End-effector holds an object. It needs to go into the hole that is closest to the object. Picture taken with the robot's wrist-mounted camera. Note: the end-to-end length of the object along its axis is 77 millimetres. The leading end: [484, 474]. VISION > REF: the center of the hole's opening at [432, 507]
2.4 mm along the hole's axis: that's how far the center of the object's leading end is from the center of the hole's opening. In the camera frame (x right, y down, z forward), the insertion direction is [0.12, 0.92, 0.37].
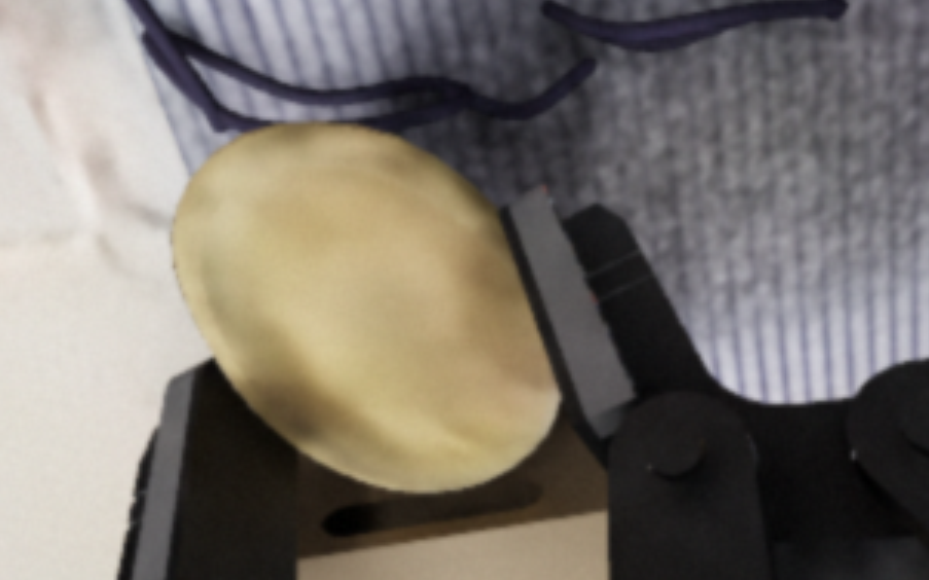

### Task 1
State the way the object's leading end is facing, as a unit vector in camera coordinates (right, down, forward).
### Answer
[0.36, 0.68, 0.63]

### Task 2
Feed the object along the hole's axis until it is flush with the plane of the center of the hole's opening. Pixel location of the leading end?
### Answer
[485, 485]

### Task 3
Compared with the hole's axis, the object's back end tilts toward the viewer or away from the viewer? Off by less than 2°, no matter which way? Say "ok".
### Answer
Toward

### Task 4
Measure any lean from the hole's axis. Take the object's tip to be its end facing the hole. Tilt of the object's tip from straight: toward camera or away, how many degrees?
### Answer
Away, 18°

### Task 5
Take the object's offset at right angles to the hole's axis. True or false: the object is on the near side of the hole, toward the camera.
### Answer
False

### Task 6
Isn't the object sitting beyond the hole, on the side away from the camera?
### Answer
Yes

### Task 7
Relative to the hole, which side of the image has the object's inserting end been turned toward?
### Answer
Right
